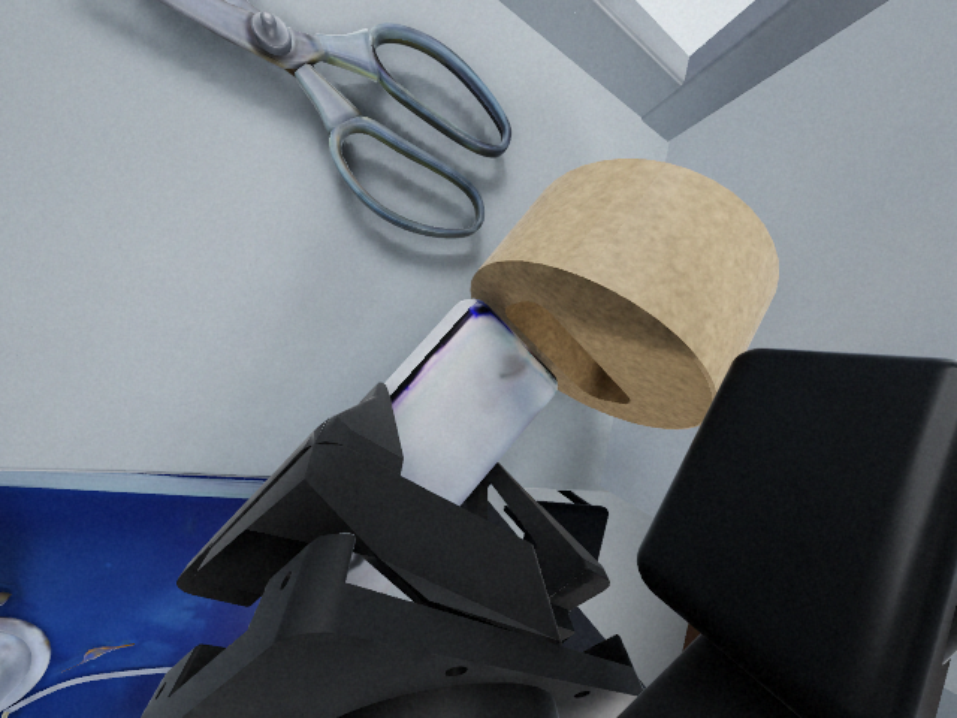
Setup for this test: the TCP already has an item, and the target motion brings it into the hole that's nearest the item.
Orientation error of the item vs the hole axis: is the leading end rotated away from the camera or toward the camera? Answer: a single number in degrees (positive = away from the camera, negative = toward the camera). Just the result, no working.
-7
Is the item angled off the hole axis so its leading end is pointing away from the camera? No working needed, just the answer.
no
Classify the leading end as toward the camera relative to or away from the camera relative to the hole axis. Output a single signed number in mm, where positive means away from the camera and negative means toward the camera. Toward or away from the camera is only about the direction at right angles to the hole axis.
13.7
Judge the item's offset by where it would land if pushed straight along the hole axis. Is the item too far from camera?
Yes
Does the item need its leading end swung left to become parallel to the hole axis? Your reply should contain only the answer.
yes
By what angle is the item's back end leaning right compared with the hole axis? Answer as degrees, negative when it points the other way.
-6
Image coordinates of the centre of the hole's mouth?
(567, 356)
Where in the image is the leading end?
(516, 339)
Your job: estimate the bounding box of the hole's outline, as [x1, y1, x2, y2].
[505, 301, 630, 404]
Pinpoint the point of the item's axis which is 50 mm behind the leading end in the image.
(455, 409)
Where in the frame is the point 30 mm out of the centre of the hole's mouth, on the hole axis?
(533, 407)
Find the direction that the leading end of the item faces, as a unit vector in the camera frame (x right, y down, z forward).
[0.66, -0.75, 0.08]
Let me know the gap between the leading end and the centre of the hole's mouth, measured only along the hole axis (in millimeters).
2.1 mm
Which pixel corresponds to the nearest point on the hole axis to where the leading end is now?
(564, 360)
